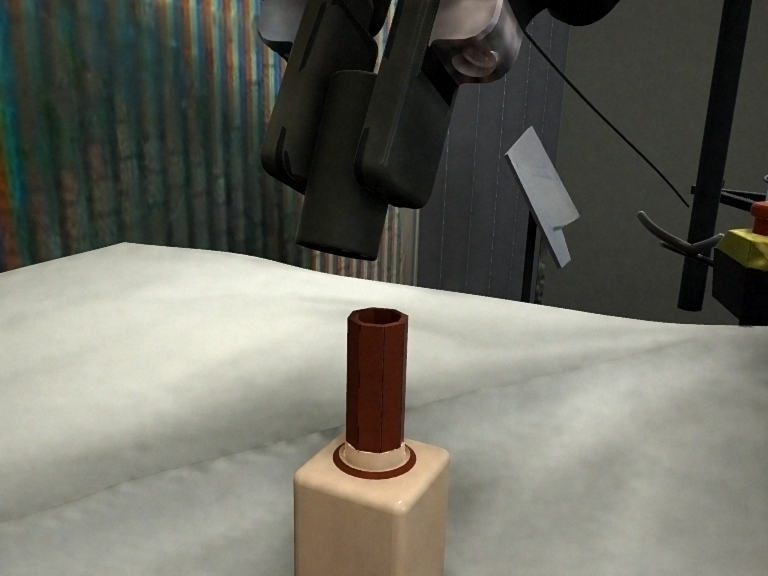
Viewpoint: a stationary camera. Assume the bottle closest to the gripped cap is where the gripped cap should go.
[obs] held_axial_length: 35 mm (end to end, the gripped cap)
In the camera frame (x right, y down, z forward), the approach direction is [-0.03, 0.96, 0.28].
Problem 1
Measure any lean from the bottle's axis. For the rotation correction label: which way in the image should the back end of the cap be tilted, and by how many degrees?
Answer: Left, 11°
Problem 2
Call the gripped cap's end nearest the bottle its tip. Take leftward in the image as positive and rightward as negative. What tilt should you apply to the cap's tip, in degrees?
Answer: -11°
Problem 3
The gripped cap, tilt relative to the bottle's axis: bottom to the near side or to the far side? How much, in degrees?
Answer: 19° to the near side
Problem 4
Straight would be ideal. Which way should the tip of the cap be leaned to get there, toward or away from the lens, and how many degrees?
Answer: Away from the lens, 19°
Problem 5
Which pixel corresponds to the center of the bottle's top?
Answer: x=378, y=316
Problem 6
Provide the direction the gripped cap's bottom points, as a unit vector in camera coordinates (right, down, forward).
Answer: [-0.21, 0.98, -0.04]
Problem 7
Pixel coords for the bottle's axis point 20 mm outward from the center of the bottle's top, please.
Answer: x=380, y=221
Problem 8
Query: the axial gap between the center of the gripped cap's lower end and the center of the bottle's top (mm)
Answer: 13
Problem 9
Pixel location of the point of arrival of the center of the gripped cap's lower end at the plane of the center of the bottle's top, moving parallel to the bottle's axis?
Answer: x=335, y=315
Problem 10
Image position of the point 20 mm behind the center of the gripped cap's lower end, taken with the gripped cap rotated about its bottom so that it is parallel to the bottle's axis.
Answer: x=336, y=151
